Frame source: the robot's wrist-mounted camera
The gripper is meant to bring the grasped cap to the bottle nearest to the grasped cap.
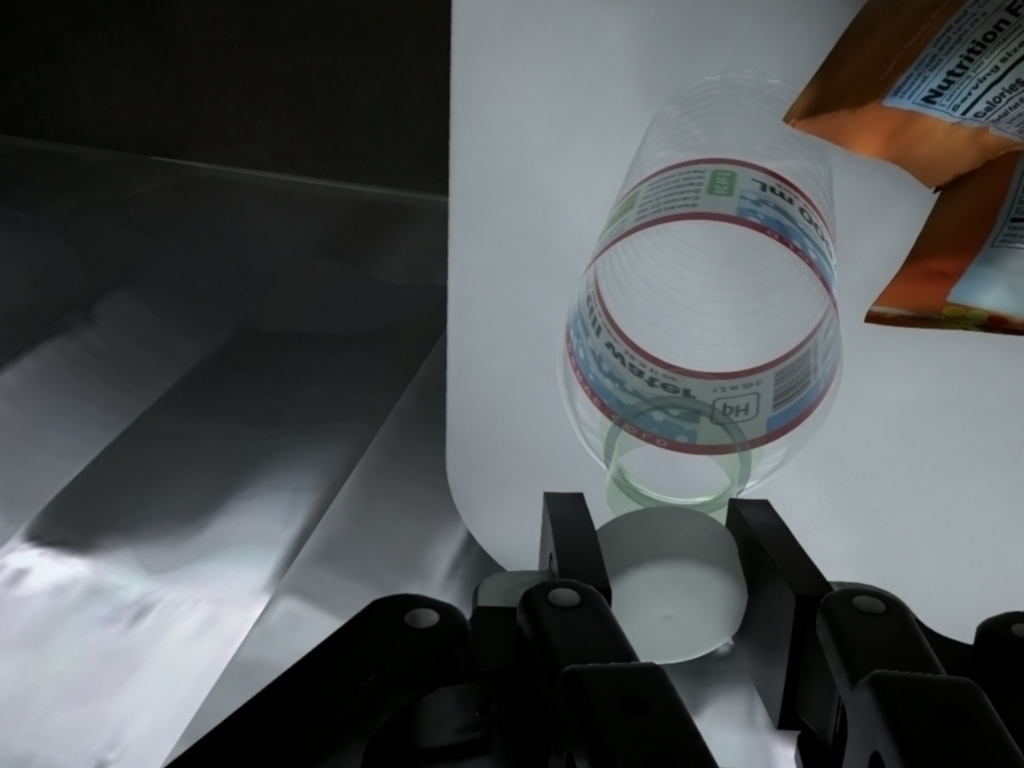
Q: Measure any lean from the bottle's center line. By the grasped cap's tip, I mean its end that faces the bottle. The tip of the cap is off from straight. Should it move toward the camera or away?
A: away
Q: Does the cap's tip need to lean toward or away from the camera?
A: It needs to lean away from the camera.
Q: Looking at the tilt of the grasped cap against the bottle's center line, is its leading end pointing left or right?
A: left
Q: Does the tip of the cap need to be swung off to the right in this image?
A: Yes.
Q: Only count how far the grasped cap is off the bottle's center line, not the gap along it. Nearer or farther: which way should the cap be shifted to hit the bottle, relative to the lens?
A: Nearer
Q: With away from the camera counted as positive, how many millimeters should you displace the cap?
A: -2 mm
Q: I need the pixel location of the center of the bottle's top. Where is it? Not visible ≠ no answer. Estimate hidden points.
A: [675, 460]
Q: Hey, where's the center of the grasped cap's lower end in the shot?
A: [657, 563]
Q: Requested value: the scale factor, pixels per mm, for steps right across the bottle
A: 5.3
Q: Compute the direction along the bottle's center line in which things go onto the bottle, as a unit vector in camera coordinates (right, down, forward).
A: [0.26, -0.53, 0.81]
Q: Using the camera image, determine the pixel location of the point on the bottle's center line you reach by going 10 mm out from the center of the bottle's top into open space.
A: [669, 493]
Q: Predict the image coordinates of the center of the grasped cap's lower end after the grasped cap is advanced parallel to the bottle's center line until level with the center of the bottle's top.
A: [675, 470]
